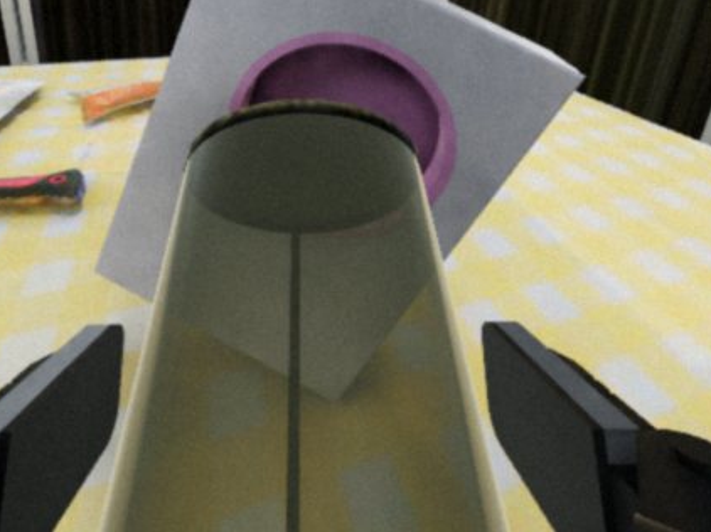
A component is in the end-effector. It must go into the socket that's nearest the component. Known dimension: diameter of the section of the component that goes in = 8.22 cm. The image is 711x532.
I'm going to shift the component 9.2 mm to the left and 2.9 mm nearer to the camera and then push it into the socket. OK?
No. That move goes the wrong way. Tilt the component's rear end 15 deg to the left and 25 deg nearer to the camera, pivoting on its leading end. Move the component 9.2 mm to the right and 2.9 mm nearer to the camera. Then guide it straight in.
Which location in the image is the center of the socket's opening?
(335, 143)
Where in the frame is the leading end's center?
(302, 172)
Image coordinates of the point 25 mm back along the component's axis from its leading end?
(302, 243)
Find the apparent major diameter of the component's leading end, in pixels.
231 px
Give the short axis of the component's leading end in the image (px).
123 px
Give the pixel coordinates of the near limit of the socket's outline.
(363, 47)
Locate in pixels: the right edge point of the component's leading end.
(413, 179)
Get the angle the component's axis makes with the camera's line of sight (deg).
60 deg
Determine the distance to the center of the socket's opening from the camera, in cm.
17.1 cm
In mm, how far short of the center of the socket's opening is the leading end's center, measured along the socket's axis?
21.6 mm
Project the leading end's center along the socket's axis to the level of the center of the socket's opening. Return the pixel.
(312, 142)
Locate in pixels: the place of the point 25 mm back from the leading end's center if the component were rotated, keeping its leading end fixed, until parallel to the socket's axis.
(287, 218)
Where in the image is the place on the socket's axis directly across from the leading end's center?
(329, 173)
